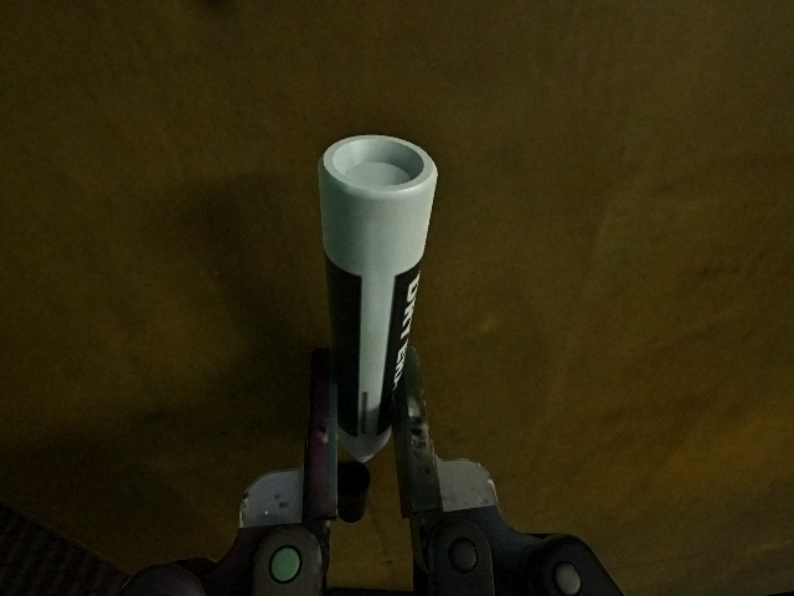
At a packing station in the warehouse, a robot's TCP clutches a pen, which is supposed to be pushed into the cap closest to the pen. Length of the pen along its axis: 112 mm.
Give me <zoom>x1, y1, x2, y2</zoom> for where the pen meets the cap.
<zoom>300, 380, 450, 530</zoom>
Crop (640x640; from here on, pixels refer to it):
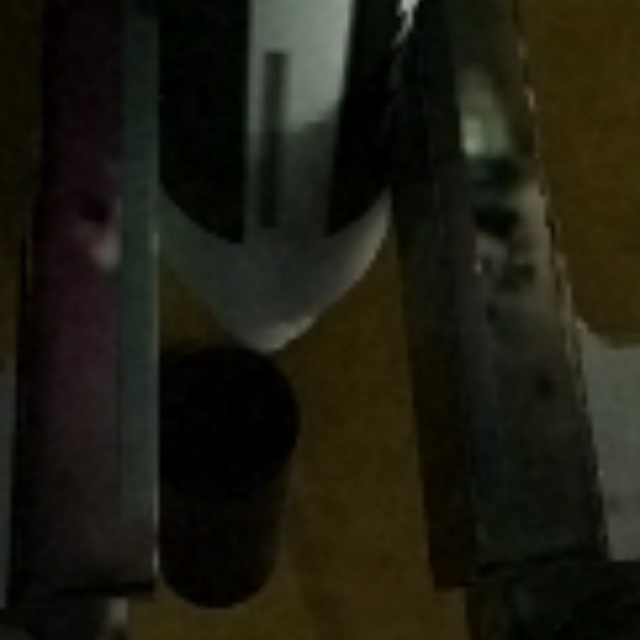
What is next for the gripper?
Swing the pen's rear end 8° to the far side, pivoting on its leading end. Move the pen 3 mm left and 2 mm to the far side. Then guide it straight in.
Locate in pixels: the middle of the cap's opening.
[221, 421]
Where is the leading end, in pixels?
[265, 320]
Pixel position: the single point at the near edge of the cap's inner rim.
[218, 486]
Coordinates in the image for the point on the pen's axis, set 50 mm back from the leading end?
[282, 13]
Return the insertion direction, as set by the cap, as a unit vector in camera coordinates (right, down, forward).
[-0.09, 0.77, 0.63]
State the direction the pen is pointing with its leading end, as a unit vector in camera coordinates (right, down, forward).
[-0.09, 0.67, 0.74]
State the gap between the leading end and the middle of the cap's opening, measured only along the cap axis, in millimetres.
21 mm
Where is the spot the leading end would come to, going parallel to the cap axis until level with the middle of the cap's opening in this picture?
[258, 440]
